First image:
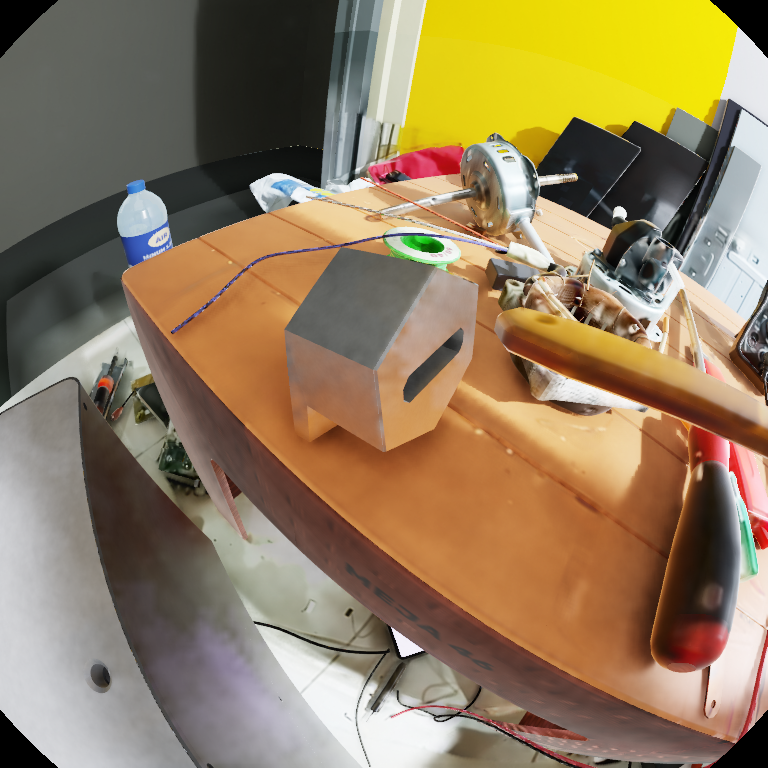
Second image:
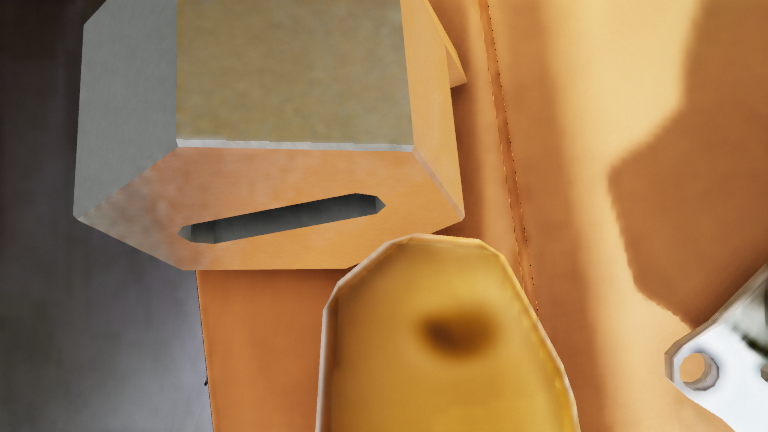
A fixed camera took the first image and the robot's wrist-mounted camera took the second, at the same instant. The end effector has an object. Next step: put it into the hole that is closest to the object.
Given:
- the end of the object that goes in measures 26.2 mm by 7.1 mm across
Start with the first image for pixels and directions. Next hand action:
Roll the object 13° counterclockwise, as seen from its rear end. Move the object 15.5 mm toward the bottom of the picture and 12.7 mm to the near side. Then push it straight in.
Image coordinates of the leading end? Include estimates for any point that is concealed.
(498,319)
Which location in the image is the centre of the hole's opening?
(436,362)
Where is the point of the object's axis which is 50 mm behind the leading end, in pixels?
(677,389)
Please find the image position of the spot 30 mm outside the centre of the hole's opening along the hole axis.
(554,413)
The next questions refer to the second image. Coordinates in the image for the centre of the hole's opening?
(279,220)
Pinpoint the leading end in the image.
(423,236)
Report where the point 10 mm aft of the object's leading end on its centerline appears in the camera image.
(434,324)
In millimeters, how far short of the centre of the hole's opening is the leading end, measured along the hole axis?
7.1 mm
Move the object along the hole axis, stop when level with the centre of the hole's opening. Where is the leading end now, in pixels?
(418,177)
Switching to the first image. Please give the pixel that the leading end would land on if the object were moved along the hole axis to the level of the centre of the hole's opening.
(474,311)
